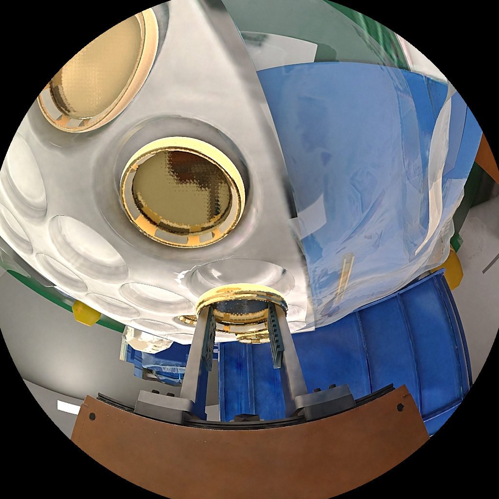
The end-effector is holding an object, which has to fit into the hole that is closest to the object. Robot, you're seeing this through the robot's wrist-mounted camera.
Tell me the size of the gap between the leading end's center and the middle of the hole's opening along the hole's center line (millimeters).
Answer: 16.2 mm
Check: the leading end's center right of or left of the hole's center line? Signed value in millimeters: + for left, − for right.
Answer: 0.6
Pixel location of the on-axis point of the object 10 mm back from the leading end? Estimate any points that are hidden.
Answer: [242, 319]
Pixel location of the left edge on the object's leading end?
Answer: [198, 307]
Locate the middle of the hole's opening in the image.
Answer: [241, 289]
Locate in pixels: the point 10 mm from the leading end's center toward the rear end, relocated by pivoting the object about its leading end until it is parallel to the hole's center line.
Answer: [242, 319]
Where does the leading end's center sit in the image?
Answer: [241, 307]
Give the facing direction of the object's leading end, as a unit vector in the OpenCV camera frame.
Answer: [-0.05, -0.70, 0.71]
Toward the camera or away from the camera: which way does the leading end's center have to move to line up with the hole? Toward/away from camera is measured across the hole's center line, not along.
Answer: away
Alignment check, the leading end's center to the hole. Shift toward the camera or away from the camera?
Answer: away
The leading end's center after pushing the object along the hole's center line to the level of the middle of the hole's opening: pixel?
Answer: [241, 287]
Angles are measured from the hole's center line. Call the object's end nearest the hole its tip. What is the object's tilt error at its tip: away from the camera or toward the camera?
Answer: The tip is off by 7.5° away from the camera.
